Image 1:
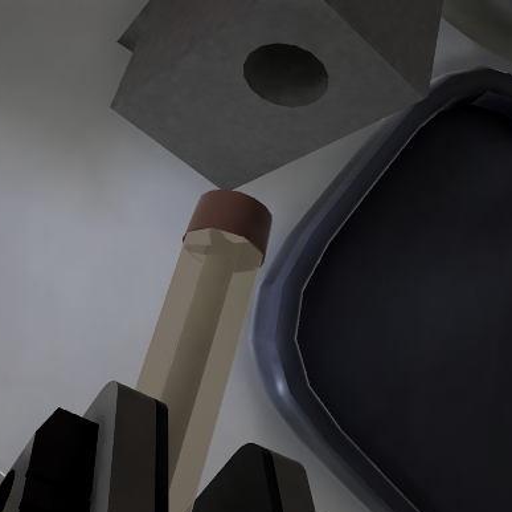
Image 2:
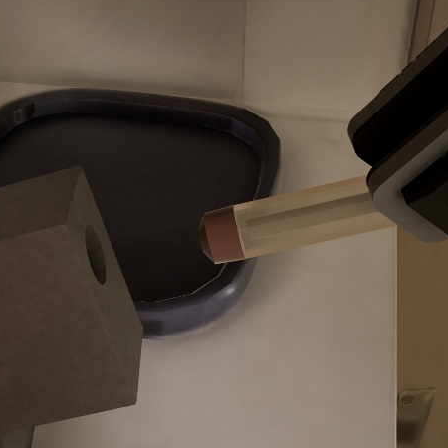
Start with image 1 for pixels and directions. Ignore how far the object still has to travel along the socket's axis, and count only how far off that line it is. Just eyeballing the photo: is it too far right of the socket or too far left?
It's too far left.

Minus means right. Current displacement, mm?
1.8 mm

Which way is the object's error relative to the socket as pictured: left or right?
Left

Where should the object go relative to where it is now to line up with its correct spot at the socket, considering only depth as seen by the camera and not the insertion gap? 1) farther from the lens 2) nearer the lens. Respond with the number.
2

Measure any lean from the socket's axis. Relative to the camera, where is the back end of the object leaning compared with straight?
Away from the camera
